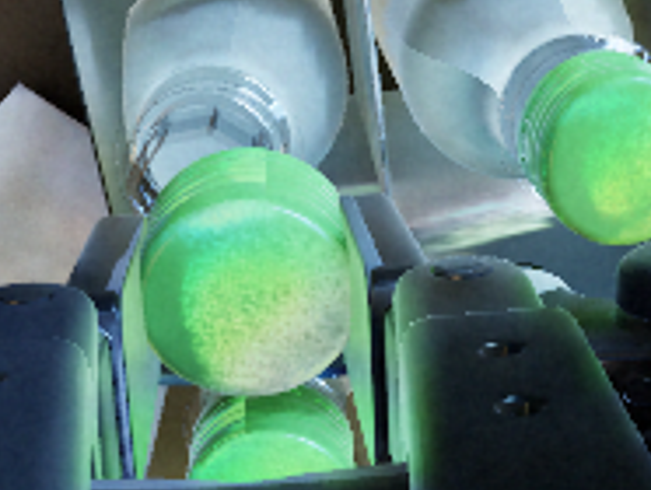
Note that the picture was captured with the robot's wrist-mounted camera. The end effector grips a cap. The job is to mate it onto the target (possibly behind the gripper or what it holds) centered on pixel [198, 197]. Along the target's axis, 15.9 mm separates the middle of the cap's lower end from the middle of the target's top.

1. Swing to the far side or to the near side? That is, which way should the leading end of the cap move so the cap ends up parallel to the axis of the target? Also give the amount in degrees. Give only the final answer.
2.9° to the far side
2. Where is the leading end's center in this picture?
[248, 243]
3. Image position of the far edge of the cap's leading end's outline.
[232, 333]
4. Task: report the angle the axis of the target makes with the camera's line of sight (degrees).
18.1
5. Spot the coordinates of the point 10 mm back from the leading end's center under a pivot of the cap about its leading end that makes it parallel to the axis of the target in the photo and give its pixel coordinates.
[246, 272]
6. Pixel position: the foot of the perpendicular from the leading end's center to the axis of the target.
[189, 235]
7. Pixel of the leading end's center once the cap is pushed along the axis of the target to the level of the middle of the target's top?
[252, 204]
